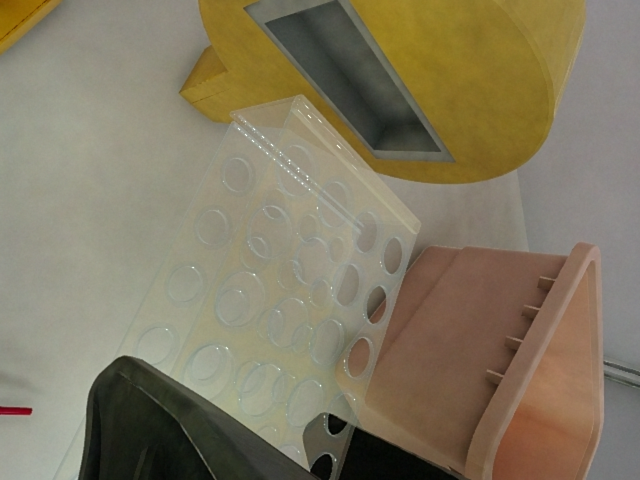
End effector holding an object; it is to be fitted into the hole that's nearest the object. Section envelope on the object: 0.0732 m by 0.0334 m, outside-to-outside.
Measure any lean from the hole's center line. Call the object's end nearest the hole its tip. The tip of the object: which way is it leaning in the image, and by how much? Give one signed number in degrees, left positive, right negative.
3.2°
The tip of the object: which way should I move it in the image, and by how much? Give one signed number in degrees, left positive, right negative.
-3.2°
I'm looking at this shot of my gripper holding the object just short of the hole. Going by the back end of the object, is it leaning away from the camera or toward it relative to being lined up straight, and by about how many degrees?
Toward the camera, 4.7°
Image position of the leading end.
(334, 171)
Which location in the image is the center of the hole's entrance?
(360, 92)
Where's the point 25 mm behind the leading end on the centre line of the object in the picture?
(309, 235)
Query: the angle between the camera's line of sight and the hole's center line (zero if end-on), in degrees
58.9
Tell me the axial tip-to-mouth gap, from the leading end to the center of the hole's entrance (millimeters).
31.6
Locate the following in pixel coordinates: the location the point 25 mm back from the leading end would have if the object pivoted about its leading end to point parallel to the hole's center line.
(304, 234)
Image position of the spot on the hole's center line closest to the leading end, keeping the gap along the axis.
(324, 166)
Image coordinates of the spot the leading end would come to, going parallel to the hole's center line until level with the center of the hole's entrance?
(370, 97)
